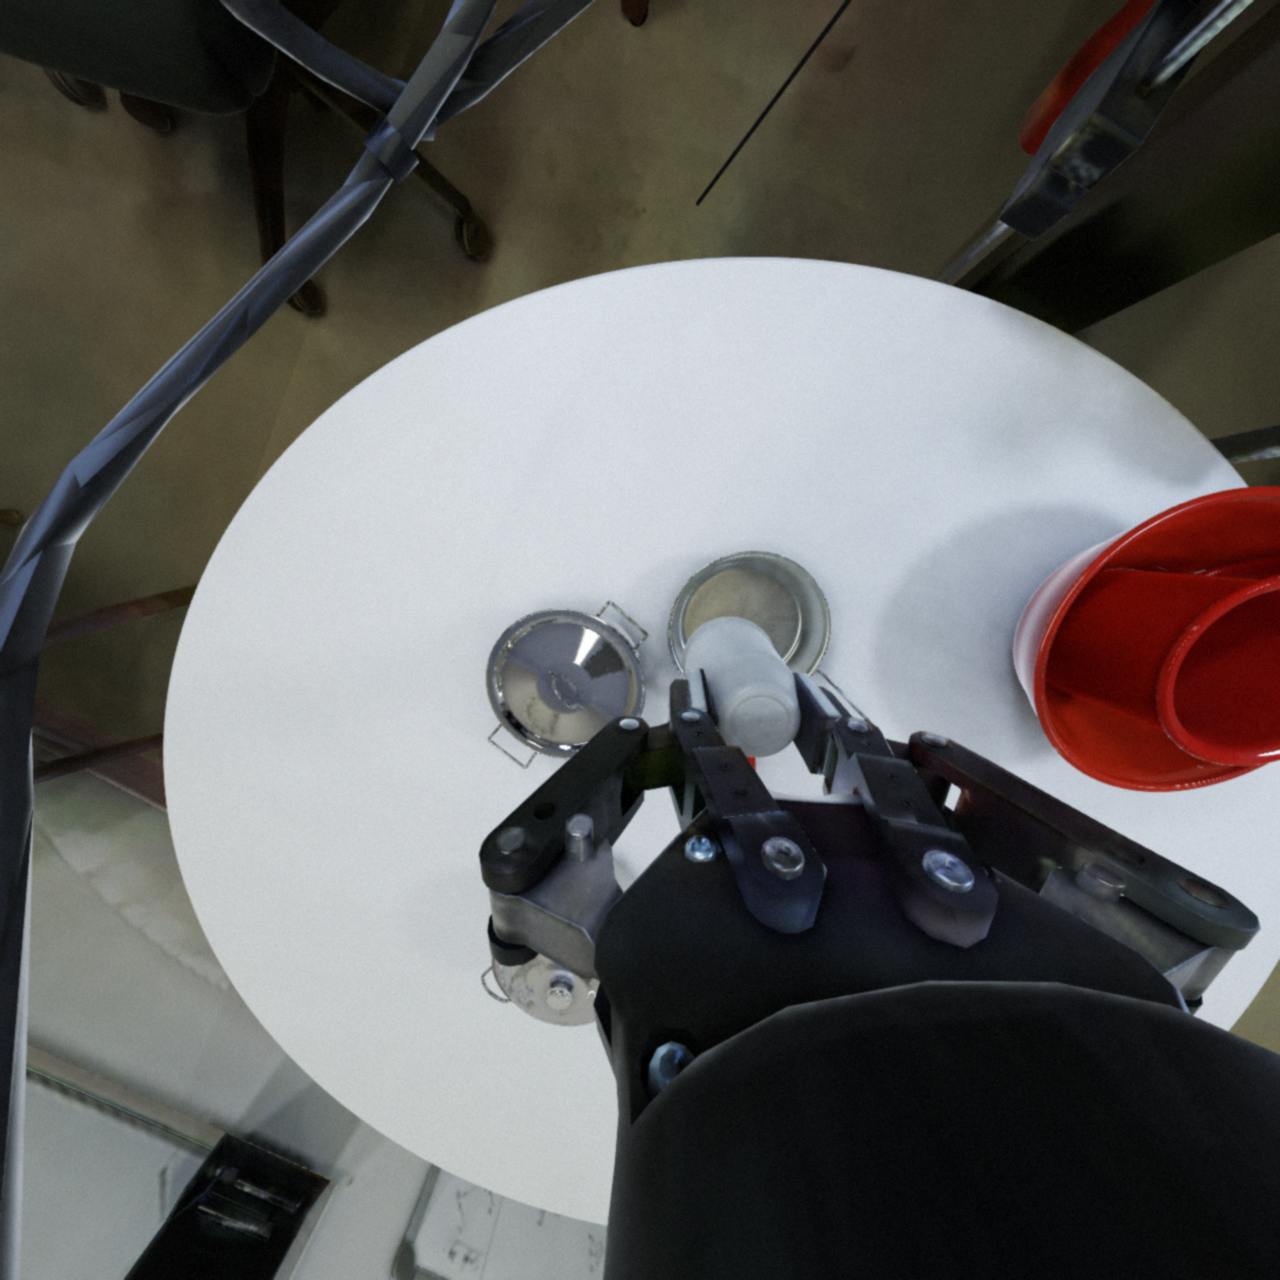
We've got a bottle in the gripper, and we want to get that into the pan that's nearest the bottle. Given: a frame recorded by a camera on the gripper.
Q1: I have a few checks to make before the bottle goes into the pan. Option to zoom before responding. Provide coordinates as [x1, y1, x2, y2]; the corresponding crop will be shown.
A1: [540, 470, 880, 810]
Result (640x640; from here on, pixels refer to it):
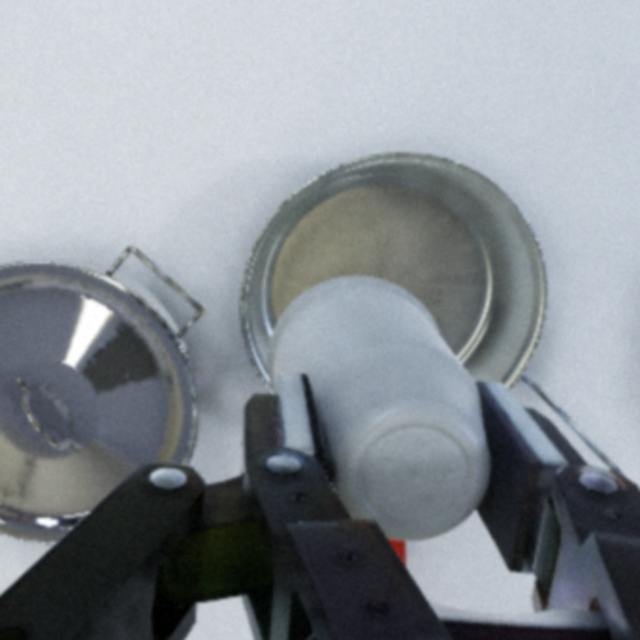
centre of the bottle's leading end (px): (352, 359)
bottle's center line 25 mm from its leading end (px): (368, 390)
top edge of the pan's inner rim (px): (402, 160)
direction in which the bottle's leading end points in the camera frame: [0.06, -0.24, 0.97]
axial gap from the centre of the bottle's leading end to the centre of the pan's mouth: 49.0 mm
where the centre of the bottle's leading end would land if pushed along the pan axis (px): (329, 313)
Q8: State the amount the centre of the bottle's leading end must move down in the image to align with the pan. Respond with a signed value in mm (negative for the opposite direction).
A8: -2.4
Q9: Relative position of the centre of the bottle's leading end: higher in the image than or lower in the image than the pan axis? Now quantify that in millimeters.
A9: 2.4 mm lower
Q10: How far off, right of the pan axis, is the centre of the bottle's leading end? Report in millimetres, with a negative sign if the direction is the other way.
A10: -19.9
